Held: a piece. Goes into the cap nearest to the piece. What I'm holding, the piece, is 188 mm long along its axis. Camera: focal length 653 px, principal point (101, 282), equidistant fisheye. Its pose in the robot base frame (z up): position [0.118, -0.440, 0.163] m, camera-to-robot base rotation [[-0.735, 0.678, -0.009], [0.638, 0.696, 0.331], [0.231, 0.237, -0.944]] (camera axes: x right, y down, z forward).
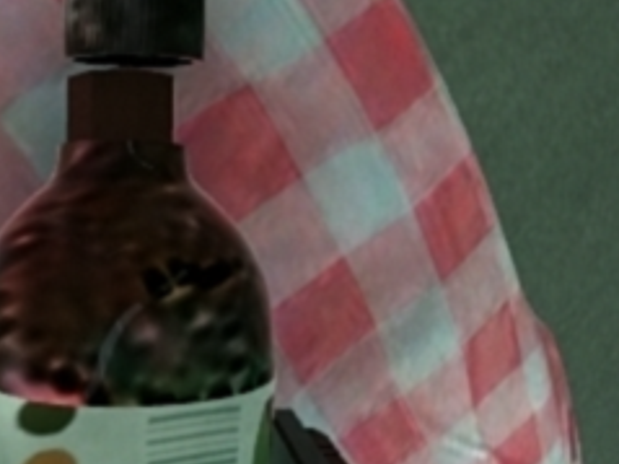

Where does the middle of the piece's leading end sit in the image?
(122, 79)
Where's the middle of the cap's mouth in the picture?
(133, 61)
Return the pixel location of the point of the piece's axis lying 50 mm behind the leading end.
(120, 318)
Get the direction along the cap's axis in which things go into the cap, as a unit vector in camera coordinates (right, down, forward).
[0.02, -0.97, -0.24]
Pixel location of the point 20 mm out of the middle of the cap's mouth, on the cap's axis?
(131, 158)
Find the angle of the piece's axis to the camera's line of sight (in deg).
78 degrees
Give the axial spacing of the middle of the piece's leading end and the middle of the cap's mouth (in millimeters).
4 mm
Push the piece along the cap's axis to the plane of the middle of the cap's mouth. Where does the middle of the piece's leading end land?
(122, 62)
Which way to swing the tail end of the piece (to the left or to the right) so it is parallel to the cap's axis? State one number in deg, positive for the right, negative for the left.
-1
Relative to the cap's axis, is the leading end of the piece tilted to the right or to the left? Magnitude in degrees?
Left, 1 degree
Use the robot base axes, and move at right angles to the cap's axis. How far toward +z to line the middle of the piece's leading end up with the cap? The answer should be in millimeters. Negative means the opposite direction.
5
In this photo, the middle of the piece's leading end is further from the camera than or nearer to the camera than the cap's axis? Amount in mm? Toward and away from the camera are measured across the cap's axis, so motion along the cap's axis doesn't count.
Can't tell exactly from this view: probably between 8 mm nearer and 14 mm further. A closer look or another angle would help.
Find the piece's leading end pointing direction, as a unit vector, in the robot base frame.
[-0.68, -0.72, -0.13]
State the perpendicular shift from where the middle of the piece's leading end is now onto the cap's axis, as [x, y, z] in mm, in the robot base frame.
[-0.7, 0.6, 5.0]
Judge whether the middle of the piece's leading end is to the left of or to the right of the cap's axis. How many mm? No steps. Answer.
Left, 2 mm
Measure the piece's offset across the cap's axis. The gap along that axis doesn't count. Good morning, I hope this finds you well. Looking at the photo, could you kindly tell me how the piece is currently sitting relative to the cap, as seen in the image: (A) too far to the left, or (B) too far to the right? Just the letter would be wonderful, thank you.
A
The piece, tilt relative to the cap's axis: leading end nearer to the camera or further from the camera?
Further
